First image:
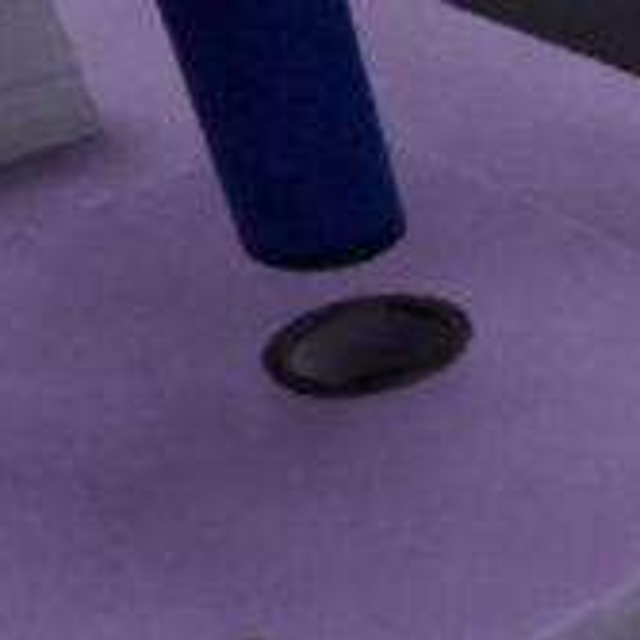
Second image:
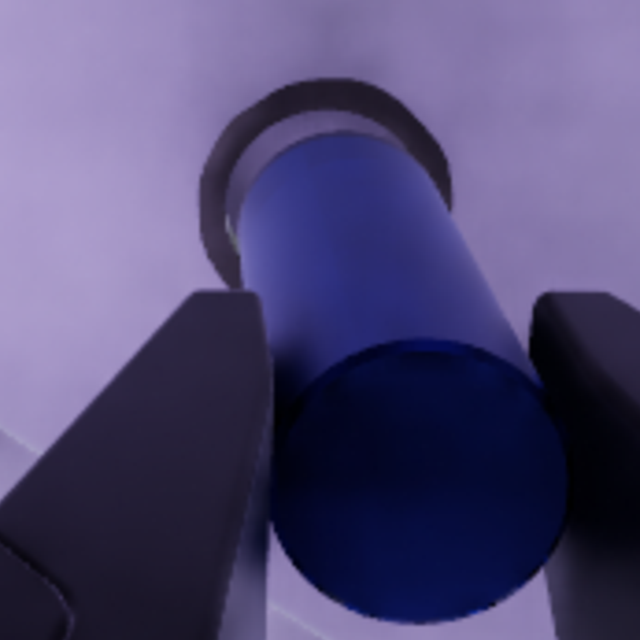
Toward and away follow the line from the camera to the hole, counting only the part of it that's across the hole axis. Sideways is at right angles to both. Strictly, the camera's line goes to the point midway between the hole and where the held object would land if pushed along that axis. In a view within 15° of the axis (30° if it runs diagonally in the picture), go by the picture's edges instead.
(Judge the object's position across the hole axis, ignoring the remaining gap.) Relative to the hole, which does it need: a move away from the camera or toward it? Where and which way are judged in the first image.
away
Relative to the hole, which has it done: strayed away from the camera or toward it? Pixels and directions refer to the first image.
toward
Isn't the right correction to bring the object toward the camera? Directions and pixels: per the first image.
No
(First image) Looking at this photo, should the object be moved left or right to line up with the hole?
It should be moved right.
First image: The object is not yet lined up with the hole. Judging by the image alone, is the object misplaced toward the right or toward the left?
Toward the left
